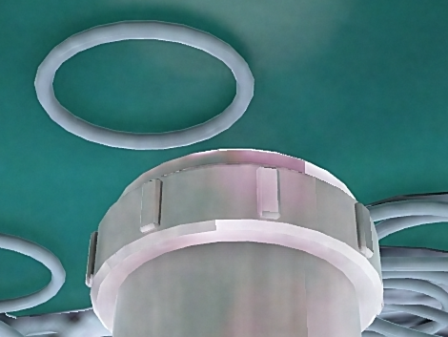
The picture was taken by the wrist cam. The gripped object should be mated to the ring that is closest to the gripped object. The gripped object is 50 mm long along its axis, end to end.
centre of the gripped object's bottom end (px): (236, 218)
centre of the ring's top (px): (144, 95)
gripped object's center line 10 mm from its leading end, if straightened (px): (239, 307)
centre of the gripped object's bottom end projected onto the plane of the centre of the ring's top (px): (233, 123)

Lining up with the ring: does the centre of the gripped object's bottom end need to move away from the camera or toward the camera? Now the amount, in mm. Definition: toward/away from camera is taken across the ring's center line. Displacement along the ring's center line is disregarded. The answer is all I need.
toward, 6 mm

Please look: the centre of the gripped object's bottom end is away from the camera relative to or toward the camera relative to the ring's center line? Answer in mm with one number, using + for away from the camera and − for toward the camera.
6

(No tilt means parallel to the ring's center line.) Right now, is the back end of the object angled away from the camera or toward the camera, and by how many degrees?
Toward the camera, 6.1 degrees

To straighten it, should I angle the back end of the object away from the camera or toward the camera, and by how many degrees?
Away from the camera, 6.1 degrees

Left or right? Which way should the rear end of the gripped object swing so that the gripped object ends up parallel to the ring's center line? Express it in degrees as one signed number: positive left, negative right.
-1.7

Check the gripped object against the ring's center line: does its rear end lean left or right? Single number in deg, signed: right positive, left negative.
-1.7
